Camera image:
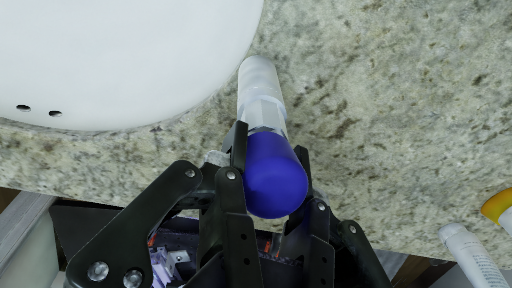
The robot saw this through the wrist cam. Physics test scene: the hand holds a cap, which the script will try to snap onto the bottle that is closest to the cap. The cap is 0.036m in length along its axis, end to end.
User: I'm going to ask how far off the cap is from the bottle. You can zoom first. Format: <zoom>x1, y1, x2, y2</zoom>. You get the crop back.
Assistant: <zoom>220, 130, 350, 260</zoom>
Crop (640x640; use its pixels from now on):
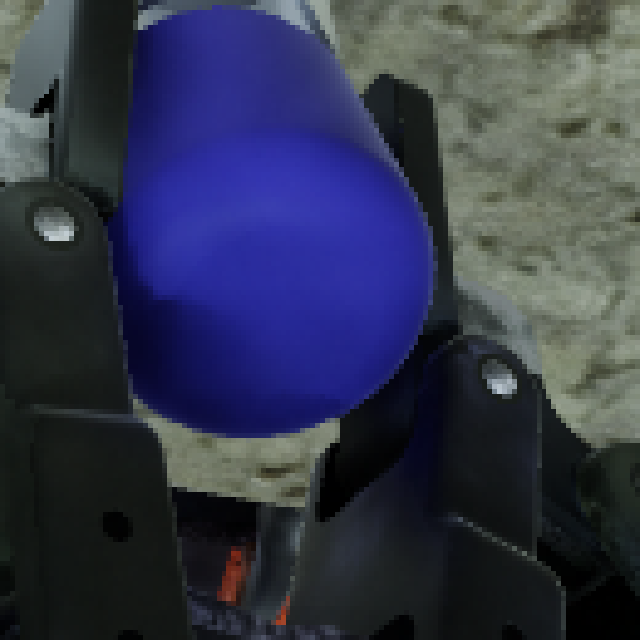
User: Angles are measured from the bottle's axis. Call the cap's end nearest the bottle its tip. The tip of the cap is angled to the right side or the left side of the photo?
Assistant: It is angled to the left side.
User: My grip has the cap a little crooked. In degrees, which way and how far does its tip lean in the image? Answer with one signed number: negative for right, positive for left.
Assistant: 8°
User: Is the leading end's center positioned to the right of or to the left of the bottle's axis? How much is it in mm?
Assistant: 1.6 mm left
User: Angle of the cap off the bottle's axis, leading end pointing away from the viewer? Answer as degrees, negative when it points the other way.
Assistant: 10
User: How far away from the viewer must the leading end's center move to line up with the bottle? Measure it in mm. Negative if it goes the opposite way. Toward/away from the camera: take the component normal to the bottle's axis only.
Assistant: -1.7
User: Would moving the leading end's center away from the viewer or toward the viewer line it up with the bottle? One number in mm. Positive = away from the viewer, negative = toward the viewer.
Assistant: -1.7
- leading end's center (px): (213, 147)
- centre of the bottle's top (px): (220, 72)
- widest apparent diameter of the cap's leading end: 303 px
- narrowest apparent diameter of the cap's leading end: 262 px
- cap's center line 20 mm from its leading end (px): (244, 235)
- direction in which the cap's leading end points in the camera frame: [-0.15, -0.42, 0.89]
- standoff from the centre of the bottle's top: 12.6 mm
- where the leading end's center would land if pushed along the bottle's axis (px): (208, 84)
